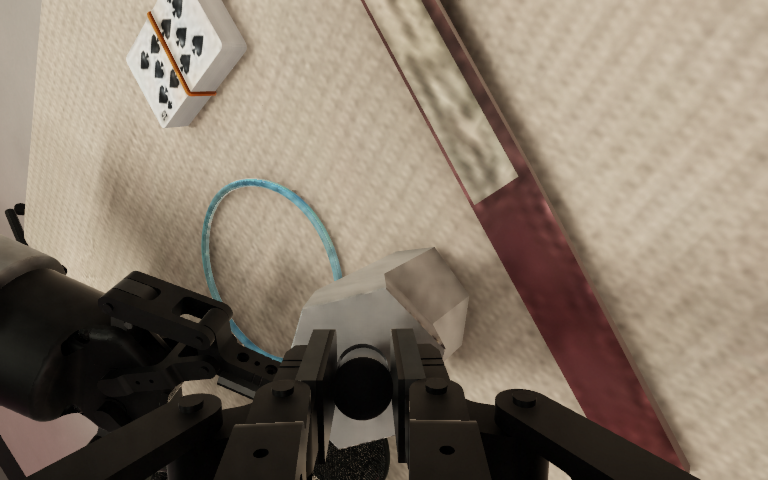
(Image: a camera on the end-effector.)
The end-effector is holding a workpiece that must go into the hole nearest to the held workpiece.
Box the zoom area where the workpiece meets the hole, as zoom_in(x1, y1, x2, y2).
zoom_in(290, 320, 440, 470)
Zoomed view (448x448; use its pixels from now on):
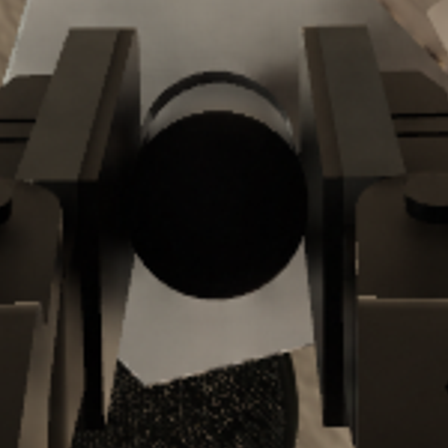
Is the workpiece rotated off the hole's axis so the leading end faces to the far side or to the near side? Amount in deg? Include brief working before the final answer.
Leading end at (218, 159)
30 mm back along its center line: (217, 204)
If it were straight, that would be at (211, 259)
The difference has a component of 53.5 px to the near side
At about 10.34 px/mm, that's 53.5 / 10.34 = 5.2 mm
Its rear end leans asin(5.2 / 30) = 10° that way, so its leading end points to the far side
Answer: 10° to the far side
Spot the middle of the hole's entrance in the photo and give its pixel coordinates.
(216, 147)
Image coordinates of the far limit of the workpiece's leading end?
(212, 237)
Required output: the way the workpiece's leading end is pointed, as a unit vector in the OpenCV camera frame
[-0.04, 0.12, 0.99]
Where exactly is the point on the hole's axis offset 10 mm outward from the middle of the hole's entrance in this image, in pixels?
(214, 175)
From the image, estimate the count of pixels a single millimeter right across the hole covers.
8.5
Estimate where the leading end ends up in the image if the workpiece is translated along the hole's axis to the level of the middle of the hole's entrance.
(219, 146)
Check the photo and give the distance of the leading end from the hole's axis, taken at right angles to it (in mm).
0.4
